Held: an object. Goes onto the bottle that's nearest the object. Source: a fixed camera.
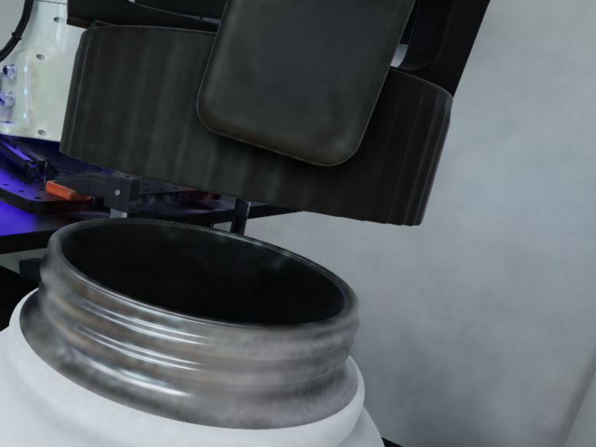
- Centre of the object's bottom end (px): (235, 185)
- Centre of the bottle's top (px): (204, 261)
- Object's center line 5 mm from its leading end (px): (240, 159)
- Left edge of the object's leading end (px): (65, 151)
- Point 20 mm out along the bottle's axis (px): (226, 153)
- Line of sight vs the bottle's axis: 73°
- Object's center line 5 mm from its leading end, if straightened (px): (240, 159)
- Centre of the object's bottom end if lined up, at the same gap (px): (218, 192)
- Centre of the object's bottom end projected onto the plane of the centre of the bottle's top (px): (221, 248)
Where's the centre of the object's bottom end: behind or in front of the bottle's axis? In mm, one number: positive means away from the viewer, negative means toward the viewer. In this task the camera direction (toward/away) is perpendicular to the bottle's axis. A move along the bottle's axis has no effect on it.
11.1
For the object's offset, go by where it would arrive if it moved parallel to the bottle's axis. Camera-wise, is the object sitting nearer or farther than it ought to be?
farther
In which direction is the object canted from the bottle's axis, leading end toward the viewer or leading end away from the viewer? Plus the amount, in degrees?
Toward, 6°
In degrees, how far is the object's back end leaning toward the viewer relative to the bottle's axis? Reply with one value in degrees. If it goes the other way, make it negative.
-6
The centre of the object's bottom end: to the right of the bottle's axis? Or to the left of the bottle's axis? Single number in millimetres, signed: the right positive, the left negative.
2.7
